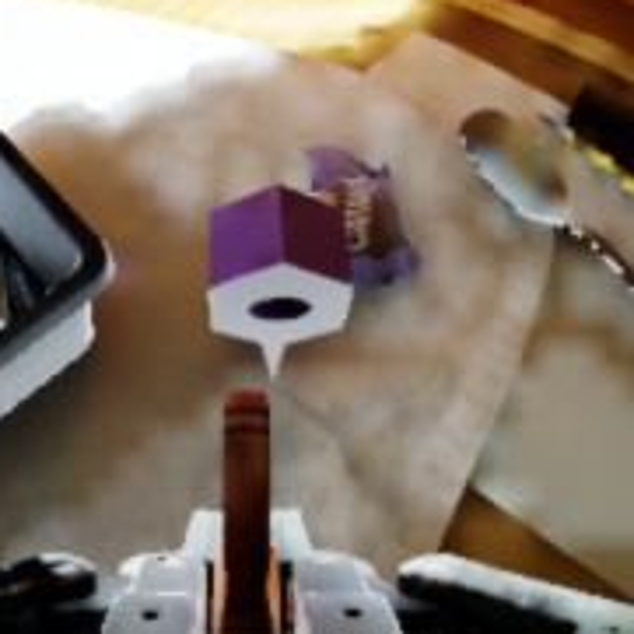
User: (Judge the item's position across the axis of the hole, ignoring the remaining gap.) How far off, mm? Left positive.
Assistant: 10.1 mm
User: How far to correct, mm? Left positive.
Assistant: -10.1 mm
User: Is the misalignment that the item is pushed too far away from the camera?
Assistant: Yes
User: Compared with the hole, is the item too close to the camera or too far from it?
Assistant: Too far
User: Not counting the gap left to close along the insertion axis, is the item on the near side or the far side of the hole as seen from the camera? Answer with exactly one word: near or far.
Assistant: far
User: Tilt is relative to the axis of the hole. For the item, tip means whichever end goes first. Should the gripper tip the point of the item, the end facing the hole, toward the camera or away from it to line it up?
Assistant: Away from it
